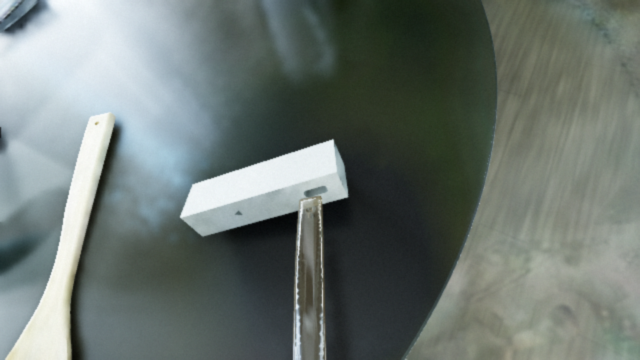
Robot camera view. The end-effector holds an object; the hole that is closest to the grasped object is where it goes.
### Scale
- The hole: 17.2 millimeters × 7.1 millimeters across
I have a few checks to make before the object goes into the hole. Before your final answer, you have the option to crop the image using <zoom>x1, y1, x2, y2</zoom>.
<zoom>270, 170, 370, 270</zoom>
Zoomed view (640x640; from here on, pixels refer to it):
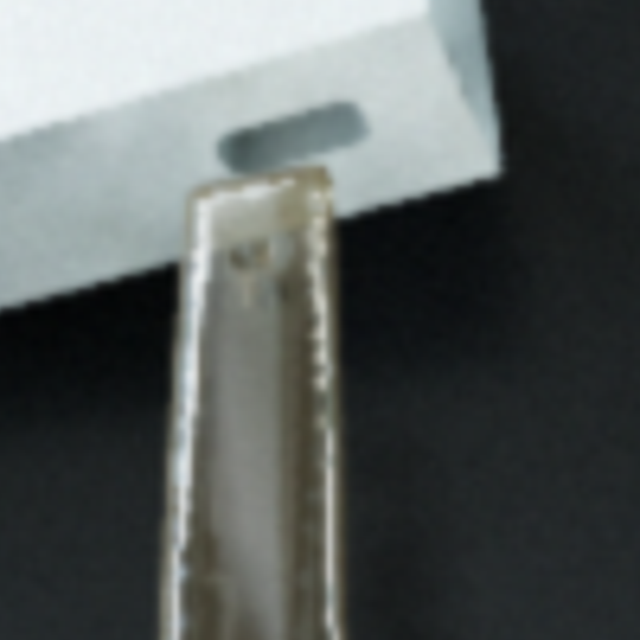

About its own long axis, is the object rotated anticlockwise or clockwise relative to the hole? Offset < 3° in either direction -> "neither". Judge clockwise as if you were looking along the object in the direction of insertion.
clockwise

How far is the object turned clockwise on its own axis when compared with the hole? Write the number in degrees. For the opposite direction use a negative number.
8

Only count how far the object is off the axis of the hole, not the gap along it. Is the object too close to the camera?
No.

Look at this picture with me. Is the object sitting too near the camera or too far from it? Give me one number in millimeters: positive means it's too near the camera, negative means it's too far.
-2.2 mm

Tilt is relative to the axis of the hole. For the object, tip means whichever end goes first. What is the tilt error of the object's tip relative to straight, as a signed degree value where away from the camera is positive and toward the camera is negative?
+6°
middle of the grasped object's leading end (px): (260, 185)
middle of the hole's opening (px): (292, 138)
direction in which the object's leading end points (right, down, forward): [-0.02, -0.62, 0.78]
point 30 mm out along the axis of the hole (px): (299, 365)
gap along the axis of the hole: 4.7 mm
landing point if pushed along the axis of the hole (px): (259, 153)
